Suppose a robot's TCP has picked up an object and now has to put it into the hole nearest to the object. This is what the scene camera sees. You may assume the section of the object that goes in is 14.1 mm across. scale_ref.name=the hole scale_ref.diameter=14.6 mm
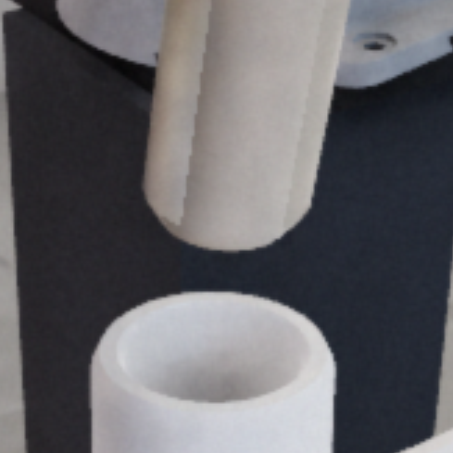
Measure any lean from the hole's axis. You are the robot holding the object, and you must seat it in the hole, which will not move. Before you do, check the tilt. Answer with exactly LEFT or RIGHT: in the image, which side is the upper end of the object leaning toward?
RIGHT

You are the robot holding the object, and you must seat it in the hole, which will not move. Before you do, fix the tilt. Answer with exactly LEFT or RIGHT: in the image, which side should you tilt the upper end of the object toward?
LEFT

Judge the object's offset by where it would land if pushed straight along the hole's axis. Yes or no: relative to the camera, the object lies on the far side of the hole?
No

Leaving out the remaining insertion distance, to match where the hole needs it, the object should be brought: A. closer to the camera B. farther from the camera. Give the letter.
B

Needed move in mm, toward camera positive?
-0.7 mm
